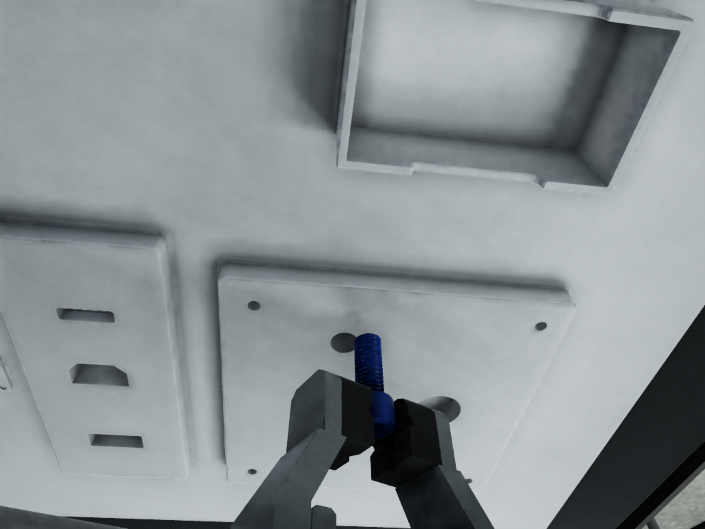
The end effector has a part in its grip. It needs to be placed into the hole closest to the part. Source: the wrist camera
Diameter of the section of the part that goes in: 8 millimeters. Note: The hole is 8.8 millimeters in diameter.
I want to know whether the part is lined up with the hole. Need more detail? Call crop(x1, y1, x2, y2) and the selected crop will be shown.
crop(260, 250, 440, 430)
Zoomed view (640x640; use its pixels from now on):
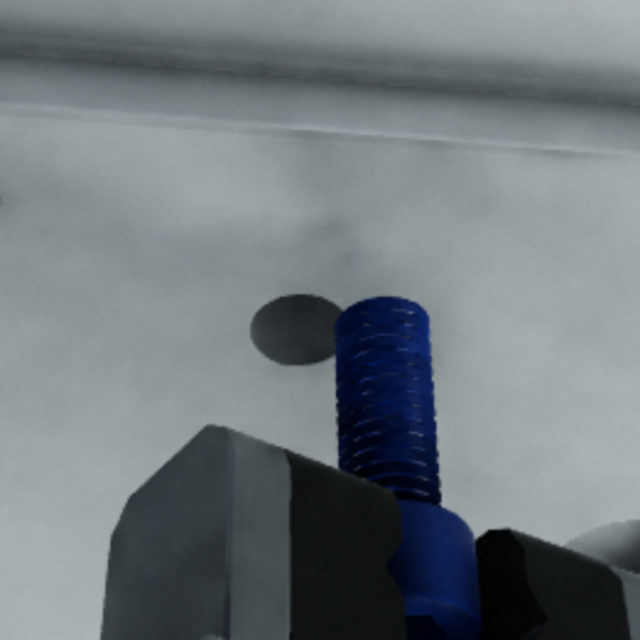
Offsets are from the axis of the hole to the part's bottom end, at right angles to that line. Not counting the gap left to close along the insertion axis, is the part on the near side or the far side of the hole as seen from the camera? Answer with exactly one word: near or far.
near
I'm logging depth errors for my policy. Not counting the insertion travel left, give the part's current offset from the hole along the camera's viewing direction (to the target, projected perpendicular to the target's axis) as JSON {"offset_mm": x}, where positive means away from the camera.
{"offset_mm": -8.2}
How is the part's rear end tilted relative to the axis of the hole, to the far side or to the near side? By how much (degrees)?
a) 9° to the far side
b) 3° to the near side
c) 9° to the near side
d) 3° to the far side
a
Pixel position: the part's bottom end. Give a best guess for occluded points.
(381, 322)
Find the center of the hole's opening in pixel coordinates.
(299, 331)
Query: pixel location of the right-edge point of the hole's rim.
(348, 329)
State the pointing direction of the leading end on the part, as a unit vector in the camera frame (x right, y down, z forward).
[-0.02, -0.72, 0.69]
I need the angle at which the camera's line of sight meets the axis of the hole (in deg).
46°
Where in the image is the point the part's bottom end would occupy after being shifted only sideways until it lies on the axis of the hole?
(300, 392)
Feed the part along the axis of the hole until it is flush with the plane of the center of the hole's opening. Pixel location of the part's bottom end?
(377, 261)
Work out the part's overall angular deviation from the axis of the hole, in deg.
9°
